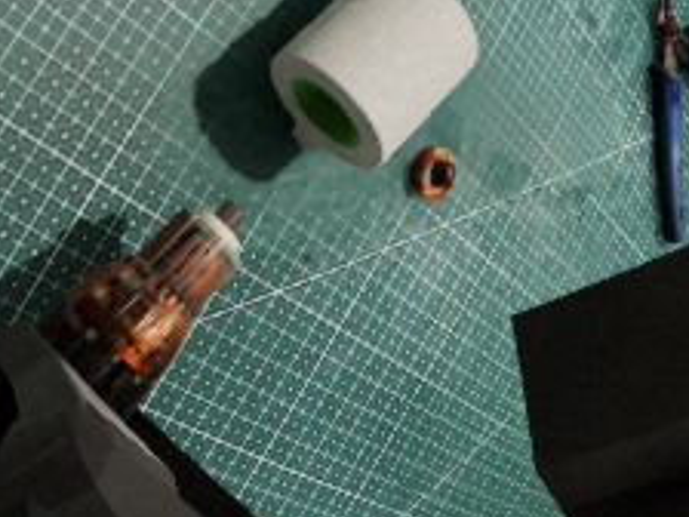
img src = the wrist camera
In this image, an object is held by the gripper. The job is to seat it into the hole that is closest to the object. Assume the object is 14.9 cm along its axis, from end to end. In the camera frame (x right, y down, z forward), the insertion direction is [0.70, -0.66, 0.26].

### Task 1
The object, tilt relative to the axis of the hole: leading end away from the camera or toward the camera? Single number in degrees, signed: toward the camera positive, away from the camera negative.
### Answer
1

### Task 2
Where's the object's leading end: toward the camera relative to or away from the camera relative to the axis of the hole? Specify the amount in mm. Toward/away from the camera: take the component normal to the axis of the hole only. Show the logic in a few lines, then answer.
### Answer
Leading end at (237, 208), hole at (324, 113)
Gap along the axis ≈ 36.4 mm
Pushed straight in, it lands at (340, 107)
Its miss has a component of 15.0 px toward the camera
Scale that way ≈ 1.51 px/mm
Offset = 15.0 / 1.51 = 9.9 mm
So: toward, 9.9 mm
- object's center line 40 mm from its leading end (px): (117, 331)
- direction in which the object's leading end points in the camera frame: [0.69, -0.68, 0.24]
